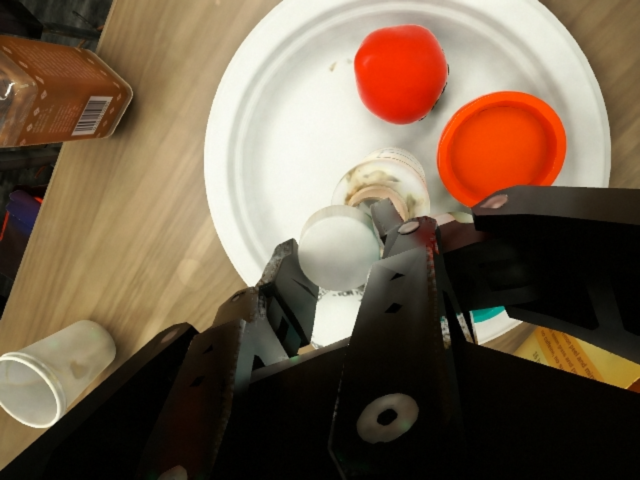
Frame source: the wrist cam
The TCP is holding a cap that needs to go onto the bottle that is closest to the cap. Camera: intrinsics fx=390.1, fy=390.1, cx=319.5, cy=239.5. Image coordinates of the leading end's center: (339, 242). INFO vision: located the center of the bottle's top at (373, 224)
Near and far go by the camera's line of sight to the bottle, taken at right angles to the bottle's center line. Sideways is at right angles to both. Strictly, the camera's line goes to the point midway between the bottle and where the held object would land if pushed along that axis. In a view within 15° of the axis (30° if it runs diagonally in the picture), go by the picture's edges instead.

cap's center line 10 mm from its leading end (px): (338, 254)
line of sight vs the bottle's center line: 17°
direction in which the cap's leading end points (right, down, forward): [0.07, -0.37, 0.93]
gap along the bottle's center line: 1.75 cm
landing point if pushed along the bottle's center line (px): (348, 227)
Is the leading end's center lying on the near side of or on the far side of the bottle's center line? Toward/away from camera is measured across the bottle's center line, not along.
far side
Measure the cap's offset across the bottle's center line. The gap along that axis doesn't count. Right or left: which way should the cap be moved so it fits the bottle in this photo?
right
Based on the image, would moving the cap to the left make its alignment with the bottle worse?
Yes
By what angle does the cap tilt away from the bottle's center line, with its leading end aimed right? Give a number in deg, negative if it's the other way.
-10
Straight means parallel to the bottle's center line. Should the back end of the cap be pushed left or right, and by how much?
Left, 10°
